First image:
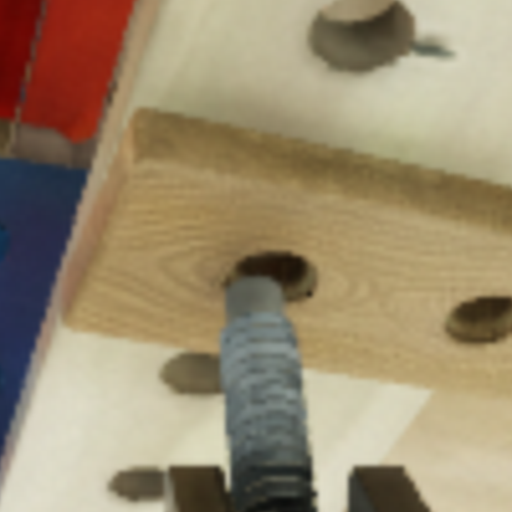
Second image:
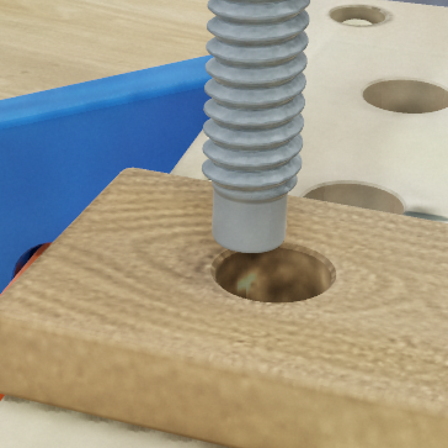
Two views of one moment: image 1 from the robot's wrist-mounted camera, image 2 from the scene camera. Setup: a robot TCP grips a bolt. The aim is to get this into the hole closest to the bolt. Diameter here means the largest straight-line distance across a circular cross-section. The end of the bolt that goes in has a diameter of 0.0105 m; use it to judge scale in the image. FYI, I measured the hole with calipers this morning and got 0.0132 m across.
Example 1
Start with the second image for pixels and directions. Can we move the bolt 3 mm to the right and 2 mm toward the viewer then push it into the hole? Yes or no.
Yes. It's already straight, so go ahead.
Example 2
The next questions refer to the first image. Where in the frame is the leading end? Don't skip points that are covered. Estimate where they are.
(253, 292)
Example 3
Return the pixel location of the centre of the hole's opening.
(271, 282)
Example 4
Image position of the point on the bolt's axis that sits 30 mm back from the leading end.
(271, 472)
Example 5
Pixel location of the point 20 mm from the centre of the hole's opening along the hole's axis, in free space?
(281, 397)
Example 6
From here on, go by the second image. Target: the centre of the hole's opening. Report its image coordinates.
(273, 271)
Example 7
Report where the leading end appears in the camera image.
(248, 238)
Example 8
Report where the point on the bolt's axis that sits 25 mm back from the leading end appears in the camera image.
(257, 31)
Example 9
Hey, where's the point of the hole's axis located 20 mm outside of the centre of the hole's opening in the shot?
(277, 108)
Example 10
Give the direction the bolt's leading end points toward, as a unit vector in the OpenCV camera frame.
[-0.02, 0.96, 0.29]
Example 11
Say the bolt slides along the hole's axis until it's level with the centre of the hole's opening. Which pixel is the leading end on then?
(247, 262)
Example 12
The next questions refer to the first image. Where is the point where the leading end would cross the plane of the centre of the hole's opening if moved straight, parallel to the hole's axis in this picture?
(252, 275)
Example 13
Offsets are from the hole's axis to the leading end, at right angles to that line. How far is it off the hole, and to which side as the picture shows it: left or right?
3 mm to the left
